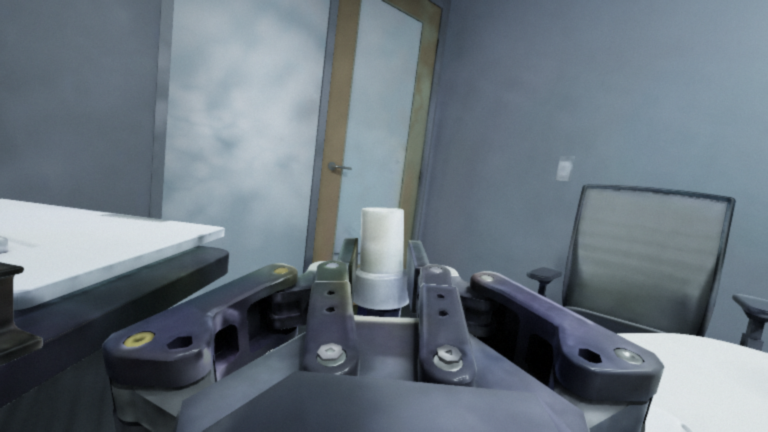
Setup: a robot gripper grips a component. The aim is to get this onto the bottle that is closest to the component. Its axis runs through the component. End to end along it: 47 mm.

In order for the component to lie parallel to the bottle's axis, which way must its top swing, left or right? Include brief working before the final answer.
Leading end at (381, 300)
30 mm back along its center line: (382, 242)
If it were straight, that would be at (388, 242)
The difference has a component of 6.2 px left
At about 1.97 px/mm, that's 6.2 / 1.97 = 3.1 mm
Its top leans asin(3.1 / 30) = 6° that way, so its leading end points right
So: right
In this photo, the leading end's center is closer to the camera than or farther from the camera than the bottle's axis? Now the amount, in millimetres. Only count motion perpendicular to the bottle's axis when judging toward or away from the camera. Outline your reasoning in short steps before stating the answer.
Leading end at (381, 300), bottle at (380, 304)
Gap along the axis ≈ 3.9 mm
Pushed straight on, it lands at (380, 307)
Its miss has a component of 3.0 px closer to the camera
Scale that way ≈ 0.71 px/mm
Offset = 3.0 / 0.71 = 4.2 mm
So: 4.2 mm closer
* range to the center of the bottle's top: 17.7 cm
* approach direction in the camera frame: [-0.12, 0.99, 0.09]
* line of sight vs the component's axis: 71 degrees
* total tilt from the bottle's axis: 6 degrees
